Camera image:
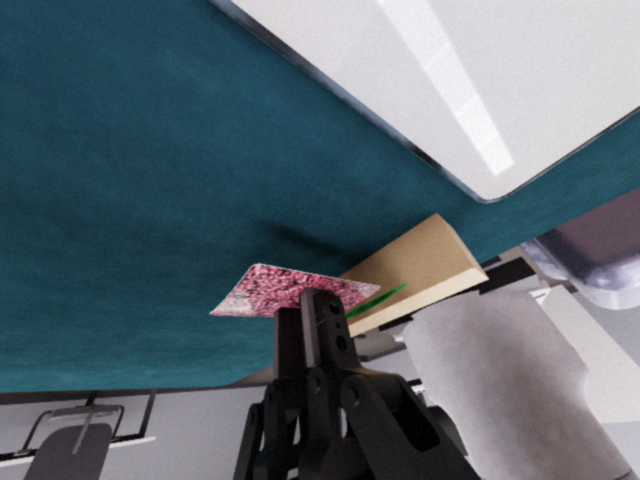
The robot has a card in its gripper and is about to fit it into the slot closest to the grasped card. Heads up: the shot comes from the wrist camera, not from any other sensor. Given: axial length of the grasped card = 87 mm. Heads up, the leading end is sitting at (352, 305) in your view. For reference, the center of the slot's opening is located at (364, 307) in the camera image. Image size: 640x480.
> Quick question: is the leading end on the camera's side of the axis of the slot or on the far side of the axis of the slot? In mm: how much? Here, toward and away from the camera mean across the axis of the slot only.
5.0 mm to the far side
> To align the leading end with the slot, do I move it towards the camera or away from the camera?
towards
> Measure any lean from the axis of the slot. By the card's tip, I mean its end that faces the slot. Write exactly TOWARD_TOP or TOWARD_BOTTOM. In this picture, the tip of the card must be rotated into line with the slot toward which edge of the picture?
TOWARD_BOTTOM
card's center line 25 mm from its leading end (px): (326, 303)
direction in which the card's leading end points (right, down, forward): [0.76, 0.24, 0.60]
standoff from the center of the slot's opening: 7.7 mm
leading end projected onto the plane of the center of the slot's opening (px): (359, 307)
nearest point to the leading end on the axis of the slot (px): (357, 306)
